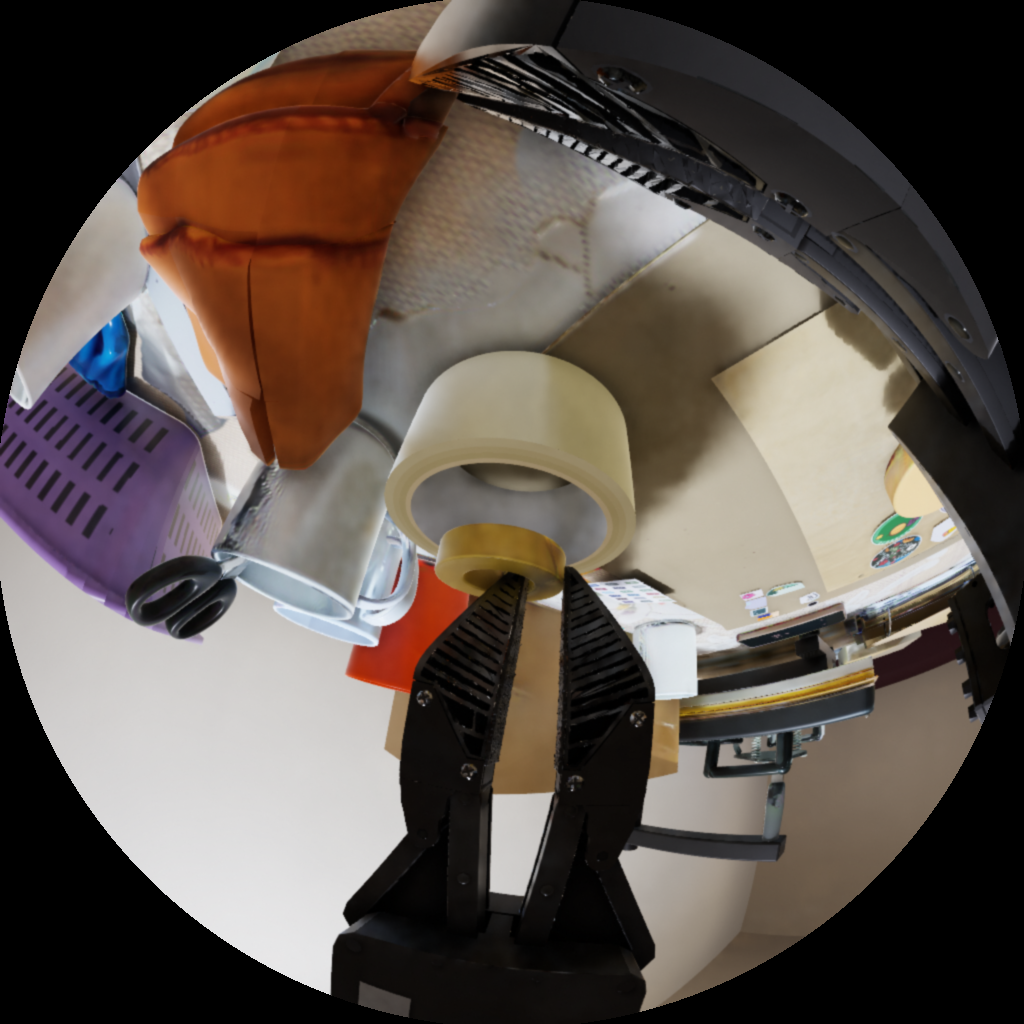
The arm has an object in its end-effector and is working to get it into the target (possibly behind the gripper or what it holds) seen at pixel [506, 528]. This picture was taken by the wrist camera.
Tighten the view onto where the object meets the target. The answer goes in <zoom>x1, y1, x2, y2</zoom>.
<zoom>290, 350, 660, 720</zoom>
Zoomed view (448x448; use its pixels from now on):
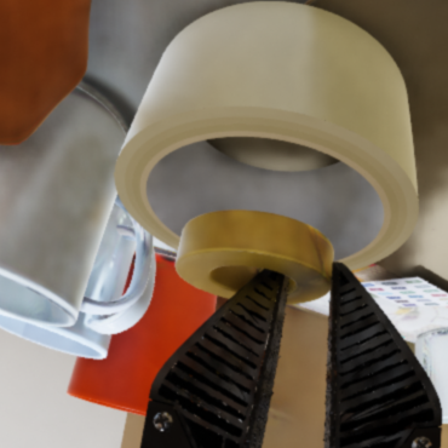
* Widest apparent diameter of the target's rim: 240 px
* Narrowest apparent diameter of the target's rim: 126 px
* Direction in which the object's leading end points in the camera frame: [0.12, -0.86, 0.50]

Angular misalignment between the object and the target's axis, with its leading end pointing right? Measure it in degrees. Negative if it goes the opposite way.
-1
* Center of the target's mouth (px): [262, 216]
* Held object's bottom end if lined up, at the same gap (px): [258, 243]
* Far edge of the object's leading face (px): [253, 271]

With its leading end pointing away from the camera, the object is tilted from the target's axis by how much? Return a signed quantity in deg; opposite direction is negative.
-3

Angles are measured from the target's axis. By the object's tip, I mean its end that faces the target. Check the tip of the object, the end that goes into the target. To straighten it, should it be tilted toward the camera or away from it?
Away from it
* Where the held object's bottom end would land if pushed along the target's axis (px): [261, 218]
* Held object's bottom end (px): [257, 245]

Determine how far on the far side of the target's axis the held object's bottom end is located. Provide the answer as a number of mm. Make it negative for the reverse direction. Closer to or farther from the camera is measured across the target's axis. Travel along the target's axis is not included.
1.6
